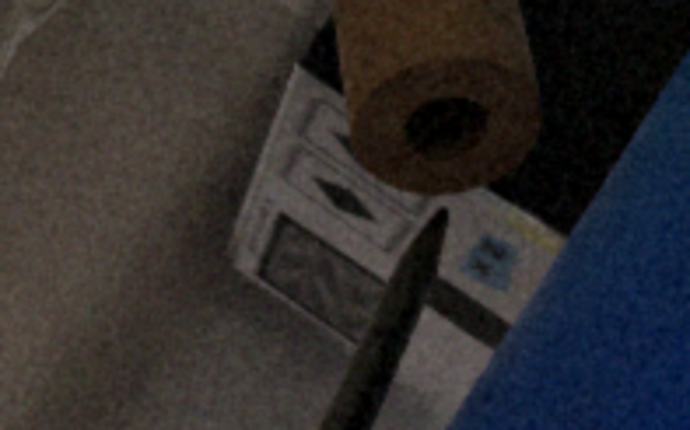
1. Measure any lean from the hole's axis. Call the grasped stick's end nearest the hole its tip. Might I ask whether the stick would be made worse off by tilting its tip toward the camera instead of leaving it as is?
No
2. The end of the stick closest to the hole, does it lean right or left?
It leans right.
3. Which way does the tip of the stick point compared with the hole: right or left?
Right
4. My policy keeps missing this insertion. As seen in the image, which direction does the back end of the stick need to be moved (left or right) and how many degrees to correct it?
Right, 14 degrees
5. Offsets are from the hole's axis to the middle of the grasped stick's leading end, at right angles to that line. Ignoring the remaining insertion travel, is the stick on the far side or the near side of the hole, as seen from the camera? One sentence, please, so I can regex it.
It is on the far side.
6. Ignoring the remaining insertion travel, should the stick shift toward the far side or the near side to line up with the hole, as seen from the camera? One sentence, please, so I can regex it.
It should shift toward the near side.
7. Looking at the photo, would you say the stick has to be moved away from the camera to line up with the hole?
No
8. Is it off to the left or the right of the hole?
left
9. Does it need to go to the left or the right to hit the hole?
right
